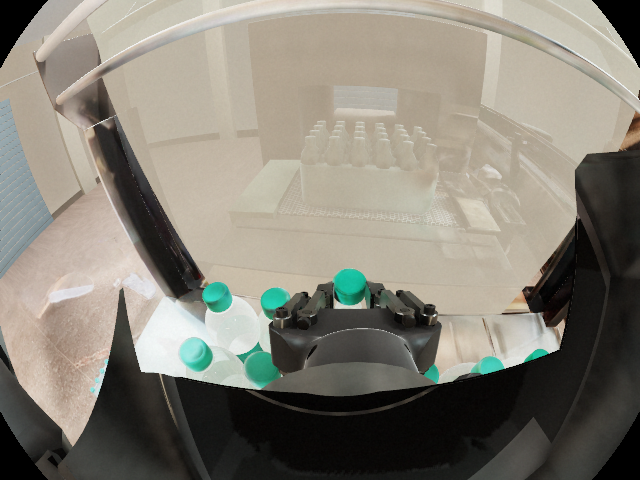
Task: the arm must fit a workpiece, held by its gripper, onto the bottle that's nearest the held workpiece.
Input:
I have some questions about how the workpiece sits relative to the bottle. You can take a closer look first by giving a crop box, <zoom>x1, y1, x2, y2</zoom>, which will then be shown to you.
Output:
<zoom>280, 260, 380, 360</zoom>
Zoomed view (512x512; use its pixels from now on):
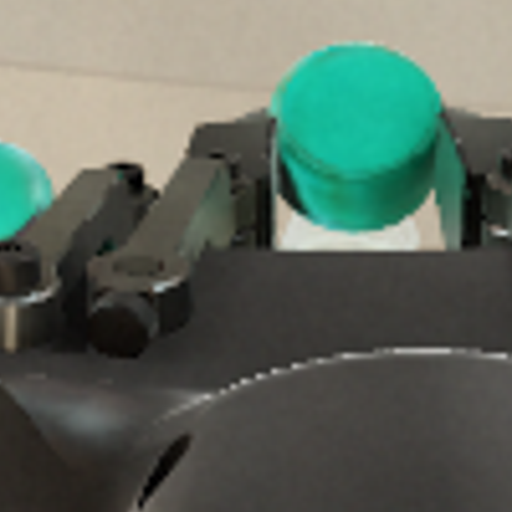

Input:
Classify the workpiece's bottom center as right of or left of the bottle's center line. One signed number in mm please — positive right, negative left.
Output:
-0.6

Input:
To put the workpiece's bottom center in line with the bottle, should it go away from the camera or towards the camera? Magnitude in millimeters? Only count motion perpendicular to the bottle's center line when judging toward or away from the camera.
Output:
7.3 mm towards

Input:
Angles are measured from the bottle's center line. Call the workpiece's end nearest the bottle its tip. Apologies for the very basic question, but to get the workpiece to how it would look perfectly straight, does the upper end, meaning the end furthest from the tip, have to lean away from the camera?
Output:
Yes

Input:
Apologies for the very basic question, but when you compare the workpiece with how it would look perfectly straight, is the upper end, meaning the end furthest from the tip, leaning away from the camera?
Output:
No

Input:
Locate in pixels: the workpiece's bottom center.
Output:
(354, 162)

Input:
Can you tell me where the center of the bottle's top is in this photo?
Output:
(351, 235)

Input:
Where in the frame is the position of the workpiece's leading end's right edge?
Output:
(438, 167)

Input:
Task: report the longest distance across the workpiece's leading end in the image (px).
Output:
169

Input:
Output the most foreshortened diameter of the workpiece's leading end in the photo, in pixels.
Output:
139

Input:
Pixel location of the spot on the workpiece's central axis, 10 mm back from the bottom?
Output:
(356, 131)

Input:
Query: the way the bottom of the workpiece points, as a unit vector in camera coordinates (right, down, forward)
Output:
[0.06, 0.71, 0.70]

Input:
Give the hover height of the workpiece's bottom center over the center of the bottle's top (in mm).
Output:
12.9

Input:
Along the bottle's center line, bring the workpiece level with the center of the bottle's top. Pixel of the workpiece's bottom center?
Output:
(350, 204)

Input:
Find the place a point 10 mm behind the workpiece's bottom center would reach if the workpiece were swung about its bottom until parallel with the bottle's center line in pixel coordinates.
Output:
(357, 127)
